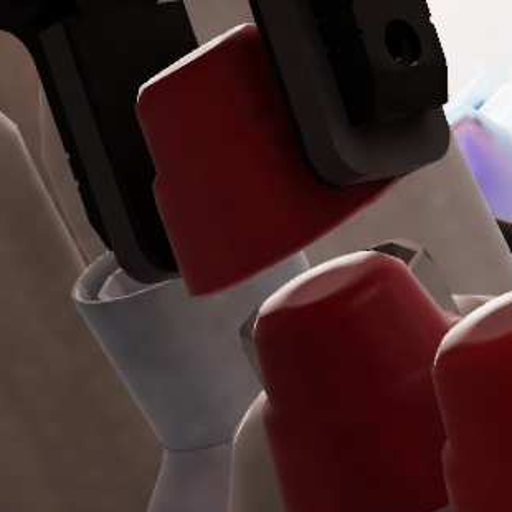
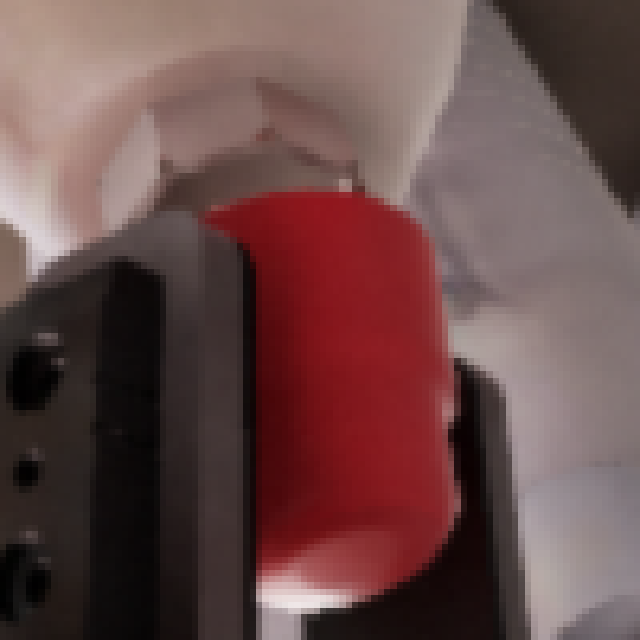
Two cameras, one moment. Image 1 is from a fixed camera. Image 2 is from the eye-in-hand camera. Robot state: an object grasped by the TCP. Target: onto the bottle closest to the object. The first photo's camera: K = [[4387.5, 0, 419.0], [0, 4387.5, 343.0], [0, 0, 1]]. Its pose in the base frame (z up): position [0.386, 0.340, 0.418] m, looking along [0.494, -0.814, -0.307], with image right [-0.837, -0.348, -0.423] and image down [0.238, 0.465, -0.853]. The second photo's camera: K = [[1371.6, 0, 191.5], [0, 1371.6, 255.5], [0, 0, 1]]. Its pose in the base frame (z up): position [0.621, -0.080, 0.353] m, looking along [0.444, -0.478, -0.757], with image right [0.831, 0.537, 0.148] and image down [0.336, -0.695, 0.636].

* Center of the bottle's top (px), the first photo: [331, 290]
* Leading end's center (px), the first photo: [302, 233]
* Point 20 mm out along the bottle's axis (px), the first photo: [267, 162]
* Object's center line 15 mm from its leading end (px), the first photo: [244, 139]
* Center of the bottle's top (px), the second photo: [246, 251]
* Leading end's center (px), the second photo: [263, 308]
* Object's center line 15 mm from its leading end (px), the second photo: [306, 433]
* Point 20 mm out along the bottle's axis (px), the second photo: [284, 388]
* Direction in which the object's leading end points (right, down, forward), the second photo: [-0.23, -0.74, 0.63]
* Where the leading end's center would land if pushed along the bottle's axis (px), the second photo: [247, 249]
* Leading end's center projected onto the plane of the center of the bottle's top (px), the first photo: [331, 291]
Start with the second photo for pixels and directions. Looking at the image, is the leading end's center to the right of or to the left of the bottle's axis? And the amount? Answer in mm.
0.2 mm right
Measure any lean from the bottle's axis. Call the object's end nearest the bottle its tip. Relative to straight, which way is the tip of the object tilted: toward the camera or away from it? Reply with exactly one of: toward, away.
toward
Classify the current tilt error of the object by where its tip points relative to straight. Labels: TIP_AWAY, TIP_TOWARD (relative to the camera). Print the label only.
TIP_TOWARD
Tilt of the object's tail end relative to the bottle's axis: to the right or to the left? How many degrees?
2 degrees right
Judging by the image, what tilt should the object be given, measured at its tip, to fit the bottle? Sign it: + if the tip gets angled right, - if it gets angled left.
2°
